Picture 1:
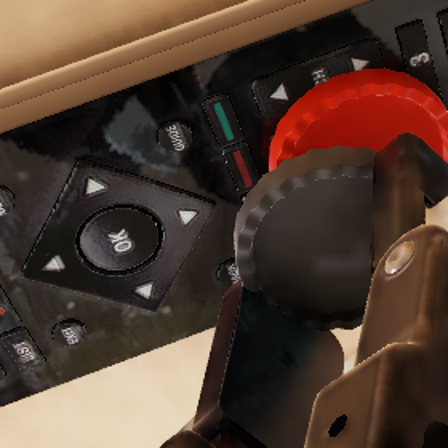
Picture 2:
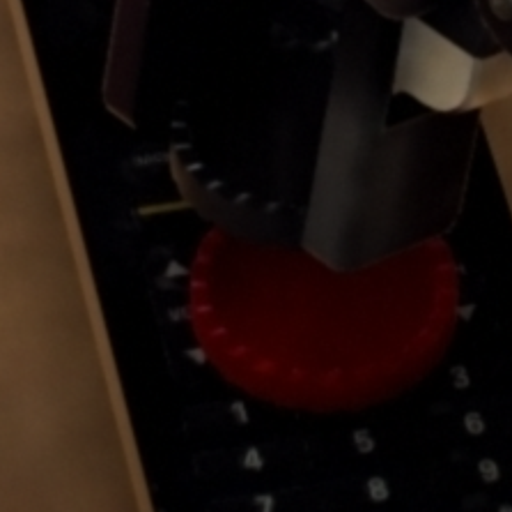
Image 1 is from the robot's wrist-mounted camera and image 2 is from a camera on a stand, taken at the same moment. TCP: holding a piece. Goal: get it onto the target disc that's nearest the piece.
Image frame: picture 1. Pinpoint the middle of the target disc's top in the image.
(369, 169)
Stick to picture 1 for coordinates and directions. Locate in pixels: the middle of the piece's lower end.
(336, 229)
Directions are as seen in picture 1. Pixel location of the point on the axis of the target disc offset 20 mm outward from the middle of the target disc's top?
(402, 238)
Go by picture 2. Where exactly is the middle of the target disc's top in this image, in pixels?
(324, 279)
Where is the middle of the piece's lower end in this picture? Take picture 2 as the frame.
(305, 164)
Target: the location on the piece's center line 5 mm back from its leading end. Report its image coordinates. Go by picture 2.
(305, 132)
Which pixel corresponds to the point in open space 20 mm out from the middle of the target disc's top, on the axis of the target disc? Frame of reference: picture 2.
(328, 170)
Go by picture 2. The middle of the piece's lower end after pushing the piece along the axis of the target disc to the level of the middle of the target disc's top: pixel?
(303, 225)
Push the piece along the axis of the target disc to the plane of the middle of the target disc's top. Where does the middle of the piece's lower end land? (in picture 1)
(320, 190)
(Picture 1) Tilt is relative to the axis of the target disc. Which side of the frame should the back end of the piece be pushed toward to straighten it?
Right
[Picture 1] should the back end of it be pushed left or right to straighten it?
right
